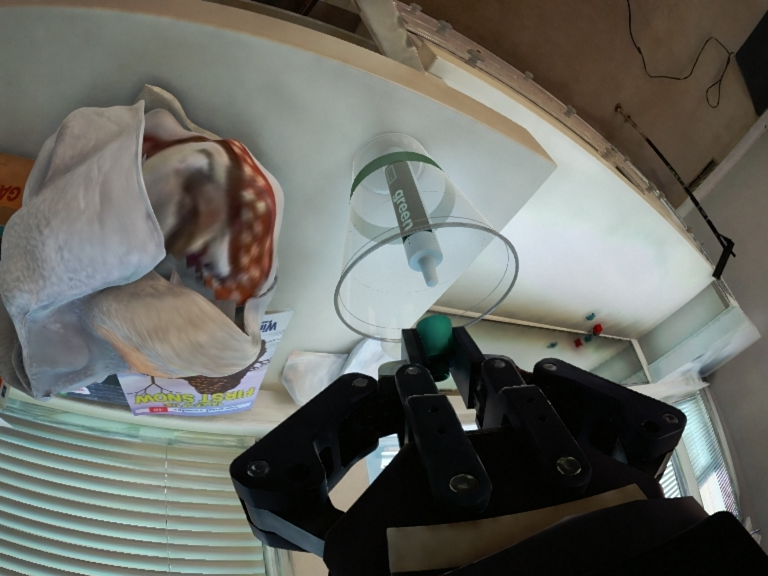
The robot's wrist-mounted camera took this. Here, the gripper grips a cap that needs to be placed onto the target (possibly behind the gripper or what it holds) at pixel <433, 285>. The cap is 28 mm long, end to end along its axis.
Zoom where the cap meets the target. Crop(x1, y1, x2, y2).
crop(330, 240, 490, 400)
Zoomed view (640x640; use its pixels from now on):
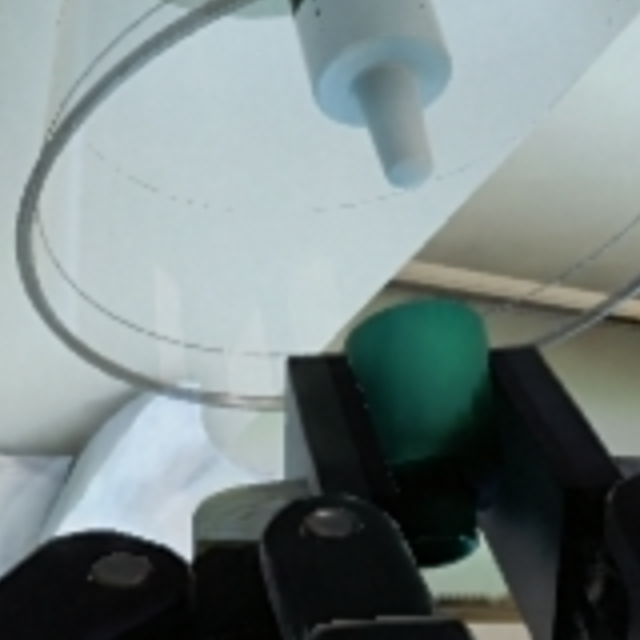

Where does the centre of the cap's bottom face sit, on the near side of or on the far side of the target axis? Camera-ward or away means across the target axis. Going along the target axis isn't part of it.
far side

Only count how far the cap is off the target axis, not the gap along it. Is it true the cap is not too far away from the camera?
No
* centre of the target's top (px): [413, 182]
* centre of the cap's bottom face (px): [413, 336]
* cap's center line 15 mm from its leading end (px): [424, 450]
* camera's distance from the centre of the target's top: 17.4 cm
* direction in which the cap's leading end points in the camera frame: [-0.01, -0.80, 0.60]
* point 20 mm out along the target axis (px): [456, 324]
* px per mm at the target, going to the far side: 4.9
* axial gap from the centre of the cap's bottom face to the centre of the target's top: 15 mm
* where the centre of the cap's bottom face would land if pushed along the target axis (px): [384, 235]
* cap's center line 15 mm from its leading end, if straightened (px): [443, 448]
